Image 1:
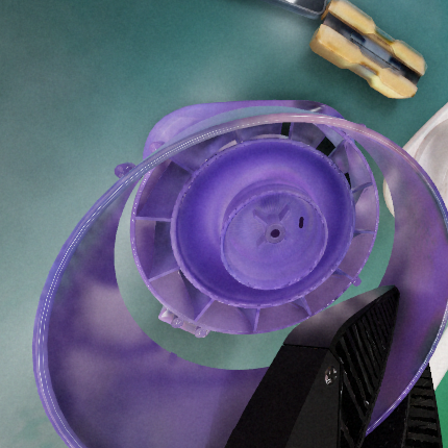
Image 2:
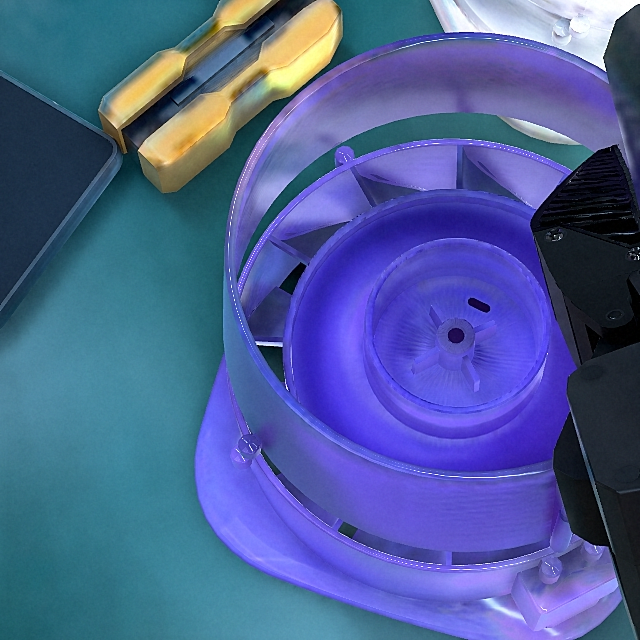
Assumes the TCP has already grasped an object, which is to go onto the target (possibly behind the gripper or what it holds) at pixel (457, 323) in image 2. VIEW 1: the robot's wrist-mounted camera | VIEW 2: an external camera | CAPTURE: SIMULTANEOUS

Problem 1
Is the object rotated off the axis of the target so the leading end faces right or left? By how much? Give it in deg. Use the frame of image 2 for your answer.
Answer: right, 1 degree
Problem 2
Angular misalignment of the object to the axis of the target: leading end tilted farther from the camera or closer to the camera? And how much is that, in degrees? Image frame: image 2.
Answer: closer, 1 degree
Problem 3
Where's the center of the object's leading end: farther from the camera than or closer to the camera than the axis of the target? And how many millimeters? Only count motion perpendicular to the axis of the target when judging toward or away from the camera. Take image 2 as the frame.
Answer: farther, 0.3 mm
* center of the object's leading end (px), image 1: (279, 245)
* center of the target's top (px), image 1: (277, 241)
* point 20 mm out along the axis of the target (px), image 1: (282, 262)
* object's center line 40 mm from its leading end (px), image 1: (295, 296)
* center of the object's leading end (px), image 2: (461, 319)
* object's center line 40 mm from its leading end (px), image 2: (467, 259)
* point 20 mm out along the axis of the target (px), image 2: (461, 297)
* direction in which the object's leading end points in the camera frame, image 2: [0.03, 0.36, 0.93]
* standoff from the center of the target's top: 3.3 mm
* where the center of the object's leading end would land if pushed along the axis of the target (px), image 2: (460, 323)
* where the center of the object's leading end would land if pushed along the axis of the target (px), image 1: (278, 242)
